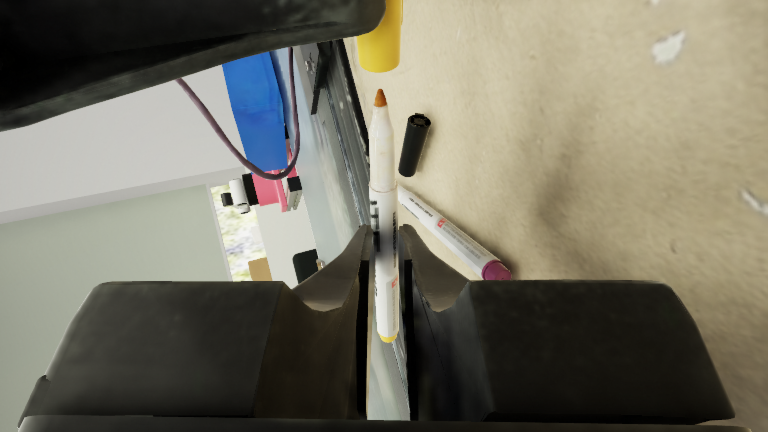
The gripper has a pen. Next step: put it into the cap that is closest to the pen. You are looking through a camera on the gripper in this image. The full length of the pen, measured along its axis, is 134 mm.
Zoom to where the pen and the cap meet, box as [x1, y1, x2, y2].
[290, 40, 440, 190]
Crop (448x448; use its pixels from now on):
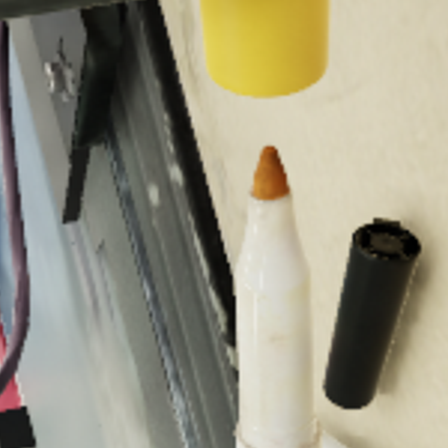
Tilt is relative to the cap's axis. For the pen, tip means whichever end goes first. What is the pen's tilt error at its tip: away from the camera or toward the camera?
The tip is off by 9.3° away from the camera.
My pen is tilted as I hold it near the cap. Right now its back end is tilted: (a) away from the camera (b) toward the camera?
b
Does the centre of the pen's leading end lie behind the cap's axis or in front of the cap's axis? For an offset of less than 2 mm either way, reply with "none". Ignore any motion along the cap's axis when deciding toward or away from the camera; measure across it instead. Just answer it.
none
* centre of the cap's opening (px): x=267, y=63
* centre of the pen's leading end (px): x=269, y=146
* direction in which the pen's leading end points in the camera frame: [-0.02, -0.73, -0.69]
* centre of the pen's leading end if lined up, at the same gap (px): x=270, y=145
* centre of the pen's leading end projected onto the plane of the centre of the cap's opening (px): x=266, y=64
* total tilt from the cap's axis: 9.3°
